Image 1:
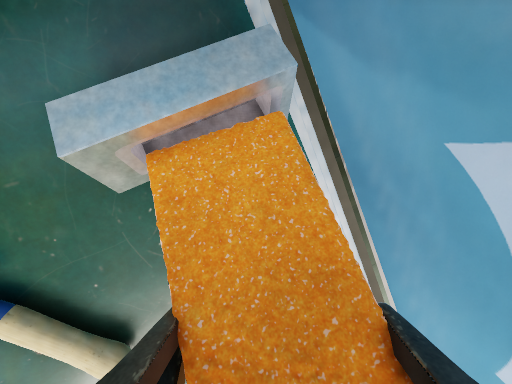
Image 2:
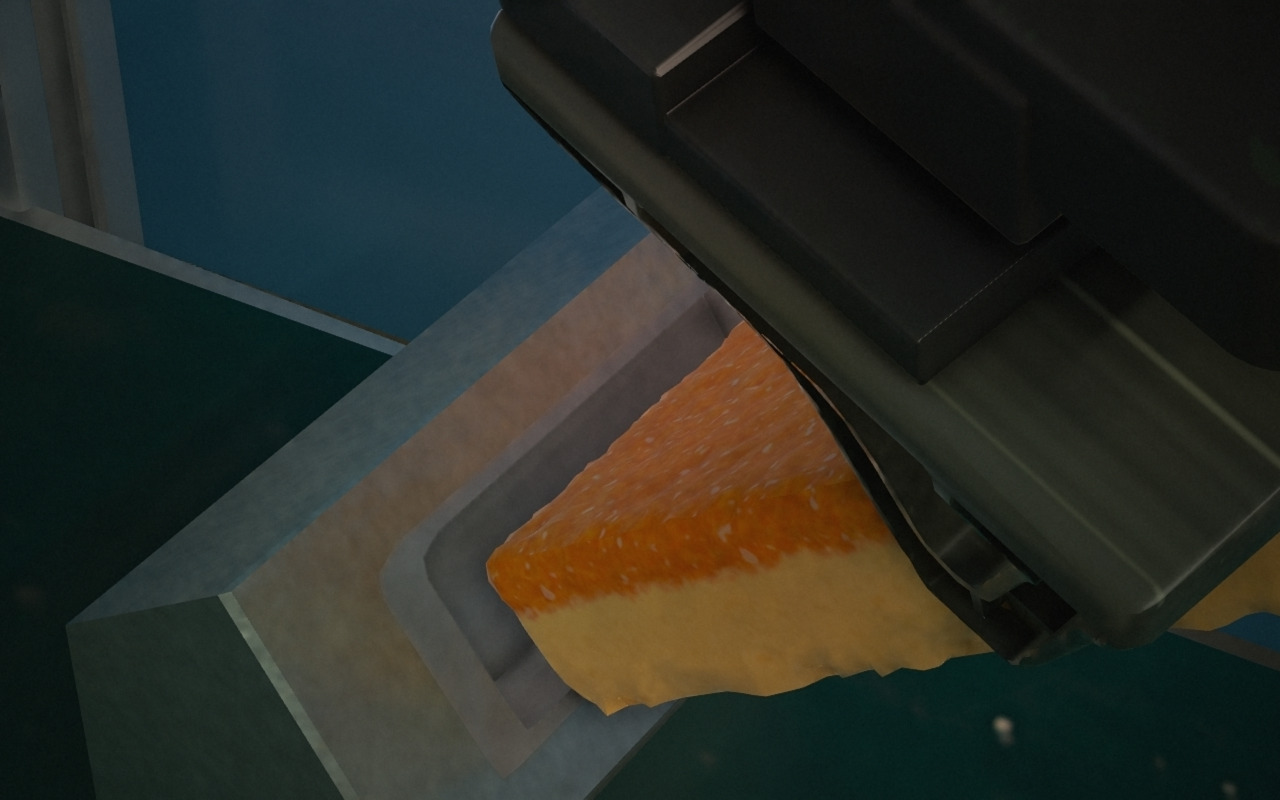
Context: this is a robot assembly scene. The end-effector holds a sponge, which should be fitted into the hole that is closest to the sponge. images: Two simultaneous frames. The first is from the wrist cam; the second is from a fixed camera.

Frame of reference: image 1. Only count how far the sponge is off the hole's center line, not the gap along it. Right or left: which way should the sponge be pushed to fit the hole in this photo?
It should be pushed to the left.
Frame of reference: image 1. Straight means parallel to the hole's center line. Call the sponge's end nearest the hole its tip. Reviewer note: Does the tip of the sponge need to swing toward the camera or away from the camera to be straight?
The tip needs to swing 5° toward the camera.
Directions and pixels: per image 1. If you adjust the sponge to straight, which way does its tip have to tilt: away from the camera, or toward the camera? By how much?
Toward the camera, 5 degrees
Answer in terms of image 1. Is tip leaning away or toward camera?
away
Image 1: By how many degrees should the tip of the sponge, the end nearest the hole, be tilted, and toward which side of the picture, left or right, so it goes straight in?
6° to the left
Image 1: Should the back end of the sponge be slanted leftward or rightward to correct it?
It should be slanted rightward.
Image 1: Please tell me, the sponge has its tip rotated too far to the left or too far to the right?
Too far to the right.
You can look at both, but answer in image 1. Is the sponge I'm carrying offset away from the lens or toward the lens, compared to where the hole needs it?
It's offset away from the lens.
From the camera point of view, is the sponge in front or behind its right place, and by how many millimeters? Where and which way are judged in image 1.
Behind, 3 mm
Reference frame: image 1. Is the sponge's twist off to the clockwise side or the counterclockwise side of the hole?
counterclockwise
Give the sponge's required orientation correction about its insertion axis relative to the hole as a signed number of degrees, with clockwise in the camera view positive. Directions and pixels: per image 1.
2°
